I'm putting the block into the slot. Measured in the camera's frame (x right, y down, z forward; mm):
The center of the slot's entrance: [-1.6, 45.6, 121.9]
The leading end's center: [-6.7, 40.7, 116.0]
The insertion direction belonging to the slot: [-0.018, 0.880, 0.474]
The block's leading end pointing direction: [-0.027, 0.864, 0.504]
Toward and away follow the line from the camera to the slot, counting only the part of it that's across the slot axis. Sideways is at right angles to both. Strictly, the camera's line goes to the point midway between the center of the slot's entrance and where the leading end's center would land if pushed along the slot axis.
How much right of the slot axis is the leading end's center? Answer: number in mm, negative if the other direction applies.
-5.2
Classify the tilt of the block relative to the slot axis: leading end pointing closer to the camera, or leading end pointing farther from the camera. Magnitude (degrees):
farther, 2°
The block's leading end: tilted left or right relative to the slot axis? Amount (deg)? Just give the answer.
0°
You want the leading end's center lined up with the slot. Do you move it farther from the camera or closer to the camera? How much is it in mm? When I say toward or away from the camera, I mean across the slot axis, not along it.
farther, 2.7 mm
